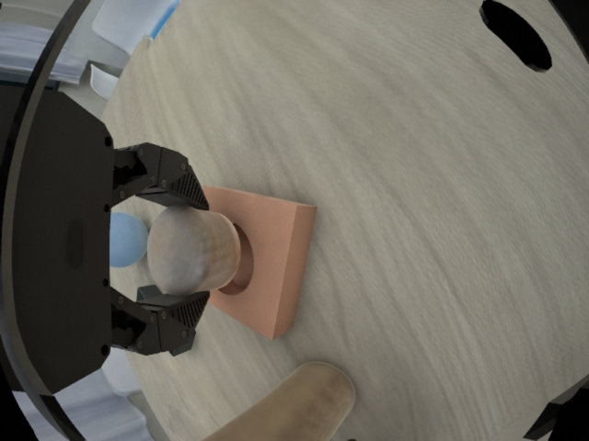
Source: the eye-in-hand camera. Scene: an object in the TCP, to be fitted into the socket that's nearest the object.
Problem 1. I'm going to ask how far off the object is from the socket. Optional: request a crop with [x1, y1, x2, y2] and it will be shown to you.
[150, 160, 300, 310]
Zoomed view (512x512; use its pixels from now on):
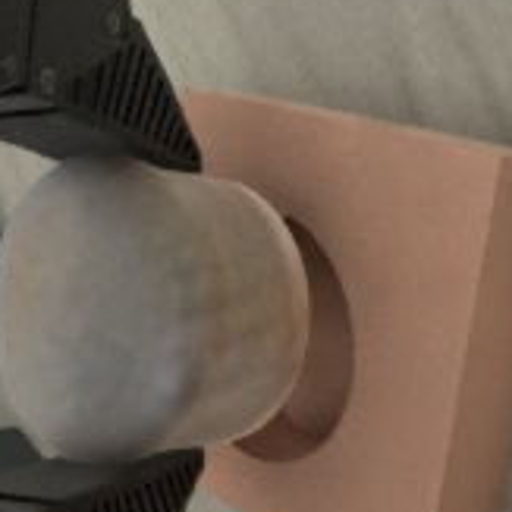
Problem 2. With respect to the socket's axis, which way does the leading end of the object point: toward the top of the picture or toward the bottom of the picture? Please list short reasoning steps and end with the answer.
Leading end at [205, 311]
30 mm back along its center line: [115, 309]
If it were straight, that would be at [103, 323]
The difference has a component of 11.9 px toward the top of the picture
At about 4.58 px/mm, that's 11.9 / 4.58 = 2.6 mm
Its rear end leans asin(2.6 / 30) = 5° that way, so its leading end points toward the bottom of the picture
=> Down
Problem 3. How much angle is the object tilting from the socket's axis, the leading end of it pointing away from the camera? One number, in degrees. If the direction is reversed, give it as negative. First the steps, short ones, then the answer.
Leading end at [205, 311]
30 mm back along its center line: [115, 309]
If it were straight, that would be at [103, 323]
The difference has a component of 11.6 px nearer to the camera
At about 2.39 px/mm, that's 11.6 / 2.39 = 4.9 mm
Its rear end leans asin(4.9 / 30) = 9° that way, so its leading end points further from the camera
=> 9
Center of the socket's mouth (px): [256, 335]
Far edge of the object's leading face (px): [118, 322]
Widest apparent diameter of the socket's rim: 259 px
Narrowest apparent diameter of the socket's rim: 173 px
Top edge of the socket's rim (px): [238, 207]
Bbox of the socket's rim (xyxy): [177, 205, 354, 463]
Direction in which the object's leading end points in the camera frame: [0.40, 0.10, 0.91]
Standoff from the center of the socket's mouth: 16.4 mm
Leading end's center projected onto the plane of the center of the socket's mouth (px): [254, 304]
